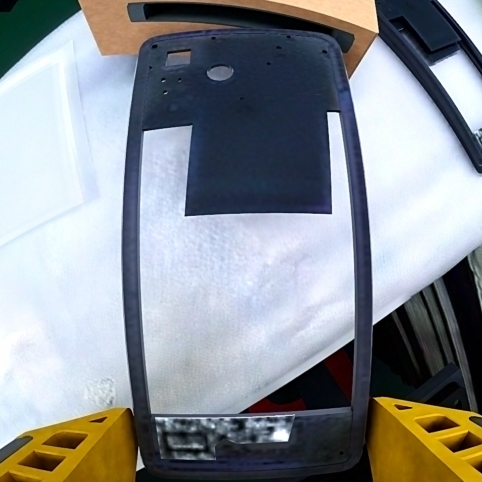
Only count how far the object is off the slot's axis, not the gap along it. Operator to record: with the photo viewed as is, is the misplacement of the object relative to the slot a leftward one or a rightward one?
Rightward
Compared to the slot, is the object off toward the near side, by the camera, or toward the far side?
Toward the far side, 1.0 mm.
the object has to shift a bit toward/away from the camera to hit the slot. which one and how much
toward, 1.0 mm
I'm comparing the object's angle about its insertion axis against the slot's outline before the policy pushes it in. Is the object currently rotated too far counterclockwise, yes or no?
Yes.
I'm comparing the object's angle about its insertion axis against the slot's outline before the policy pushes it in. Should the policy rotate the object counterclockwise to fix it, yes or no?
No.
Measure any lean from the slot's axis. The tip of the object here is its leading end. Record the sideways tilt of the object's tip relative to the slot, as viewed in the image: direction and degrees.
Left, 12.9°
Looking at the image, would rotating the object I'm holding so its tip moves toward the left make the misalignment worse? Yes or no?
Yes
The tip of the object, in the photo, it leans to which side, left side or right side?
left
